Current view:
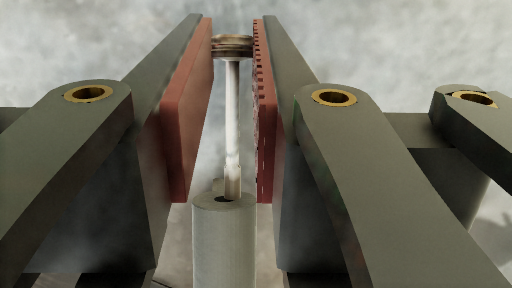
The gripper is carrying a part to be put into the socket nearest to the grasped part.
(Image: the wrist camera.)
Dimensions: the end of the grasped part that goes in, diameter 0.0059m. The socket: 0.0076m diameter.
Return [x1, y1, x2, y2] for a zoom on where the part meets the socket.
[180, 80, 310, 210]
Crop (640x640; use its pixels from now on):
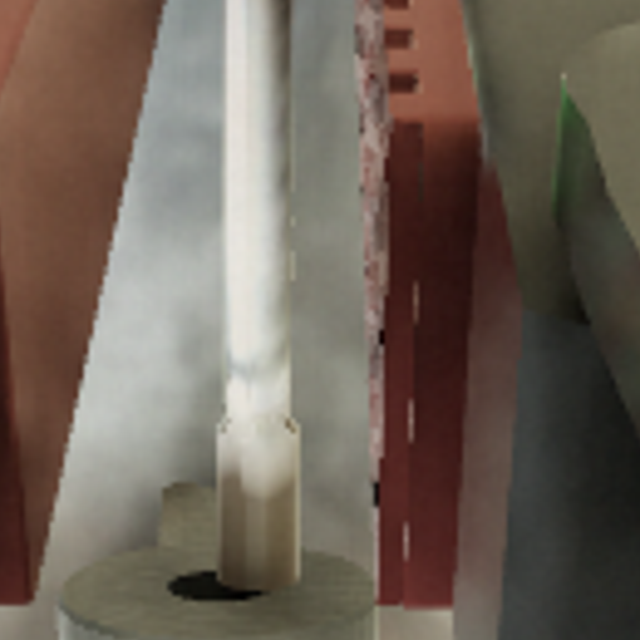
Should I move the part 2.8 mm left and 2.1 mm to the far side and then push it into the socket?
Yes. It's already straight, so go ahead.
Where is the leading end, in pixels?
(258, 577)
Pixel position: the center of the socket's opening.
(219, 586)
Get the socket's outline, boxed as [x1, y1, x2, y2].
[166, 570, 272, 602]
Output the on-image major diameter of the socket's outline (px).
106 px
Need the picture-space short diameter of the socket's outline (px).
31 px
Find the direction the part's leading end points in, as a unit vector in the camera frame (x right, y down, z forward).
[-0.01, 0.99, 0.17]
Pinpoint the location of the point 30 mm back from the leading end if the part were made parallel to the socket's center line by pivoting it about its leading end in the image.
(258, 161)
